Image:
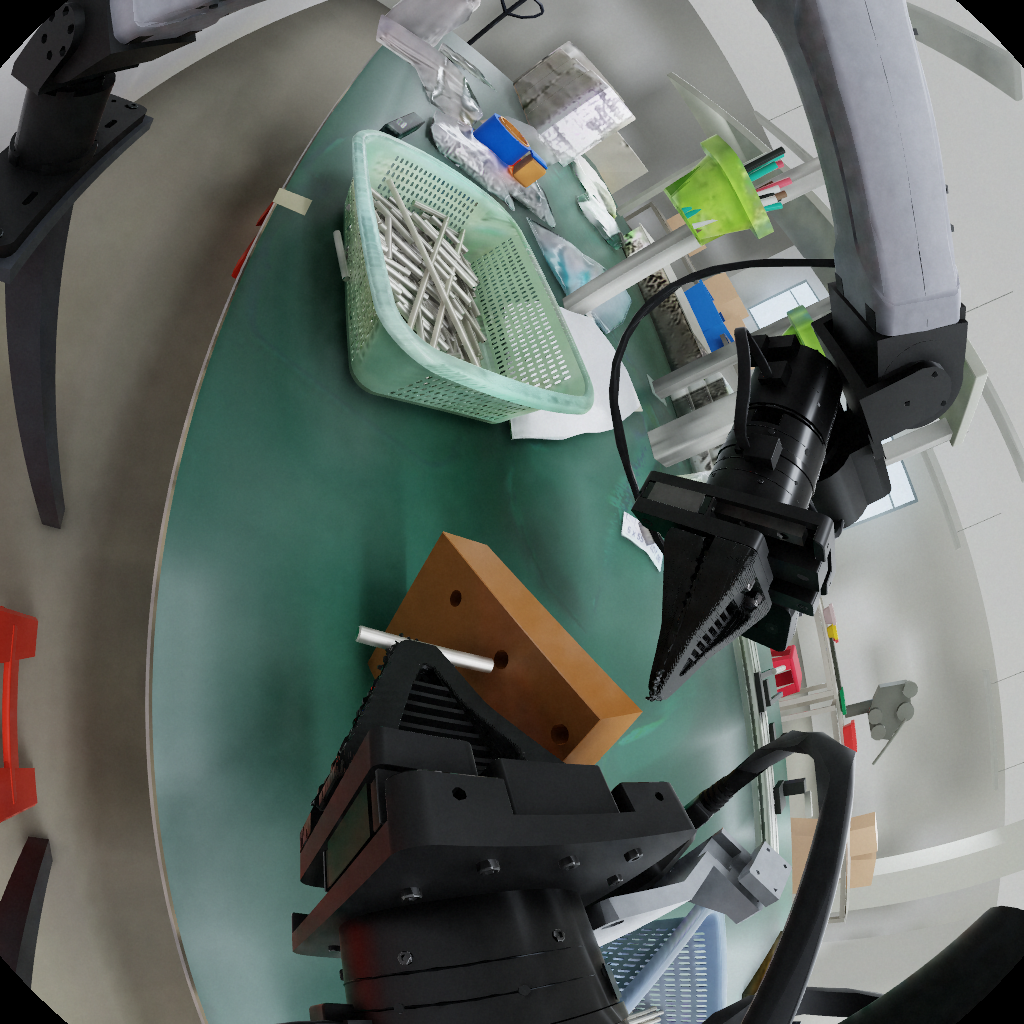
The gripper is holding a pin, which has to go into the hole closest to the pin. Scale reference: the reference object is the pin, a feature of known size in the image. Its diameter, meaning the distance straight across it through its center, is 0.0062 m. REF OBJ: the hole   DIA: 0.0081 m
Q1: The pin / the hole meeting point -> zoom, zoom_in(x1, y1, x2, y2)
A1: zoom_in(410, 600, 510, 700)
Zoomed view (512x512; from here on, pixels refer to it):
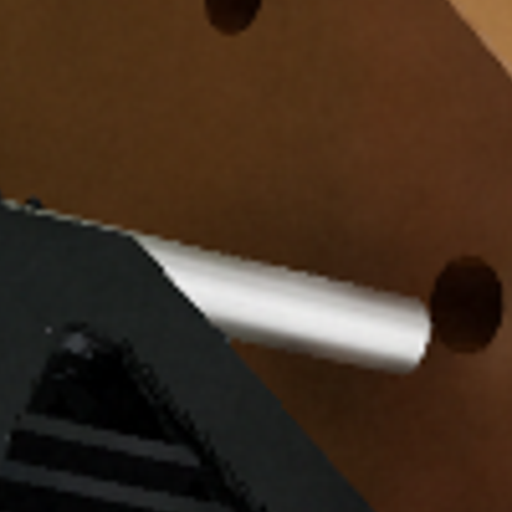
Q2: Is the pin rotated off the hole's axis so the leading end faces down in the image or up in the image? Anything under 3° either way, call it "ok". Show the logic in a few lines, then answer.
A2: Leading end at (414, 337)
10 mm back along its center line: (300, 313)
If it were straight, that would be at (320, 332)
The difference has a component of 18.1 px up in the image
At about 13.09 px/mm, that's 18.1 / 13.09 = 1.4 mm
Its tail end leans asin(1.4 / 10) = 8° that way, so its leading end points down in the image
So: down
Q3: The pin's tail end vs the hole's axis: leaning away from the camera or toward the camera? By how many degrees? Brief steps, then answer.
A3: If it were straight, the pin would be seen about 45° from end-on
It's seen about 61° from end-on
Its tail end leans 61 - 45 = 16° away from the camera, so its leading end points toward the camera
So: away, 16°
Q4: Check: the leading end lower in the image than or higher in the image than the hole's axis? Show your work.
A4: Leading end at (414, 337), hole at (466, 305)
Gap along the axis ≈ 3.7 mm
Pushed straight in, it lands at (447, 339)
Its miss has a component of 35.1 px down in the image
Scale that way ≈ 12.55 px/mm
Offset = 35.1 / 12.55 = 2.8 mm
So: lower
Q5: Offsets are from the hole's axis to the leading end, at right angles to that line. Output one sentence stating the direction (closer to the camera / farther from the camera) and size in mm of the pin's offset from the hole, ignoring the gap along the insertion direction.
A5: The pin is 1.9 mm farther from the camera.
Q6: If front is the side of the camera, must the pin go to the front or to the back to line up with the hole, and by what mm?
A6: To the front, 1.9 mm.
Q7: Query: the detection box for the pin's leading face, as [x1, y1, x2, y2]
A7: [394, 299, 435, 375]
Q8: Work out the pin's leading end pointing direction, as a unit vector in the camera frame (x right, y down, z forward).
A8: [0.84, 0.33, 0.43]
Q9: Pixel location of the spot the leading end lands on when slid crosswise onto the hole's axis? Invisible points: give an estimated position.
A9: (433, 303)
